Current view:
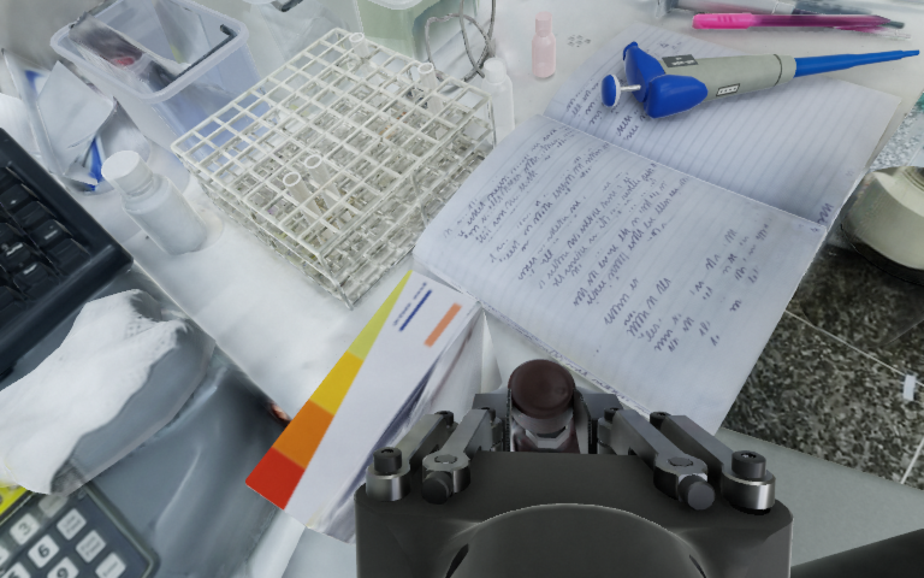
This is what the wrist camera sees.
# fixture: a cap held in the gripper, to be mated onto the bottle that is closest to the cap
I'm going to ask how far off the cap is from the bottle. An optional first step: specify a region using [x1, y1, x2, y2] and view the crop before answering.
[470, 350, 600, 480]
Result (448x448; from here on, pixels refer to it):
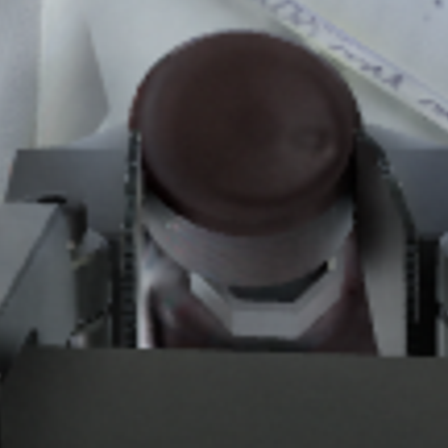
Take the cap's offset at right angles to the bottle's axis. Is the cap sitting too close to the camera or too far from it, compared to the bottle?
Too close
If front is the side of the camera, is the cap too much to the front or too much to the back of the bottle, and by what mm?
Too much to the front, 4.9 mm.
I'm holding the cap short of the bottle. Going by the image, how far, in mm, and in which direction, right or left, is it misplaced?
2.7 mm, left
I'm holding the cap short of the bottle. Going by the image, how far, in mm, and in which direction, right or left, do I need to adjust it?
2.7 mm, right
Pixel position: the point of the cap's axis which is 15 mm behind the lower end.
[247, 123]
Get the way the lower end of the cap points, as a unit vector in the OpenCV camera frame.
[0.10, 0.63, 0.77]
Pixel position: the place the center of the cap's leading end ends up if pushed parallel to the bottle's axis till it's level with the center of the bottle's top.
[247, 270]
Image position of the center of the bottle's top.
[267, 236]
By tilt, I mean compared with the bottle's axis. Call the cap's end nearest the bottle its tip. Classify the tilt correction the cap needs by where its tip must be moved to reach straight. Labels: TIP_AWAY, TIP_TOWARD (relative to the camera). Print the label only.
TIP_AWAY
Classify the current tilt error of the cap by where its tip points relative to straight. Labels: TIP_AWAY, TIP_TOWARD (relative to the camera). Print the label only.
TIP_TOWARD
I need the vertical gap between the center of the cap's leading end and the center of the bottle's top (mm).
32.9 mm
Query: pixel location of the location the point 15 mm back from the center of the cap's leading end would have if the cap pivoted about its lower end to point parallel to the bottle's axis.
[245, 138]
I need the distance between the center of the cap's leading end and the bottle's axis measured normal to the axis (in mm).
5.6 mm
